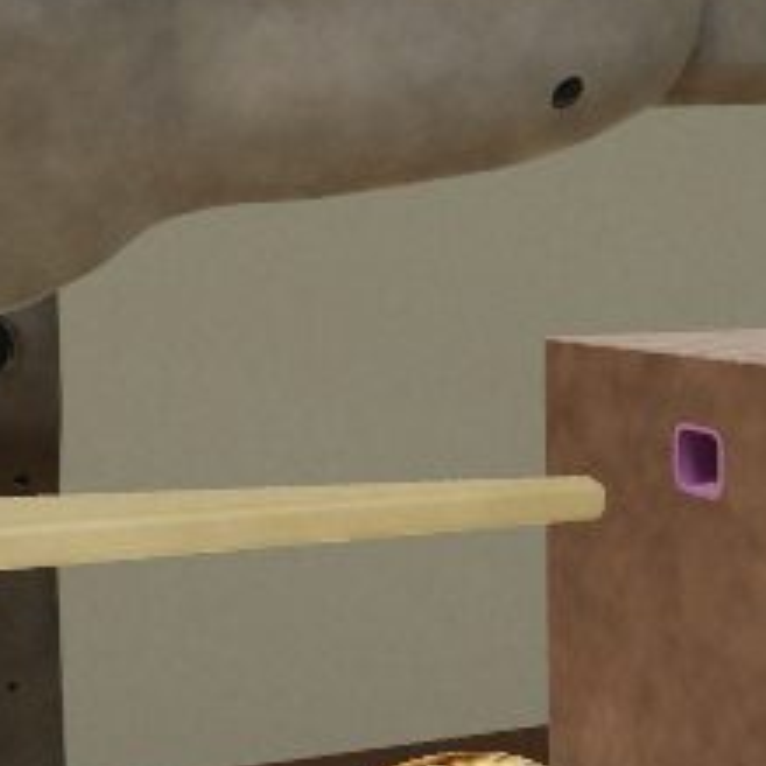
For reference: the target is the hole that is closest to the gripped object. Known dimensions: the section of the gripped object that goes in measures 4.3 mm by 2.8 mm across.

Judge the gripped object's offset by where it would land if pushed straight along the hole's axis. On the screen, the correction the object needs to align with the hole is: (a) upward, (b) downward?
(a) upward
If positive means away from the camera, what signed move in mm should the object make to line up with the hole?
-4.2 mm
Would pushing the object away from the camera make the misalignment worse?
Yes
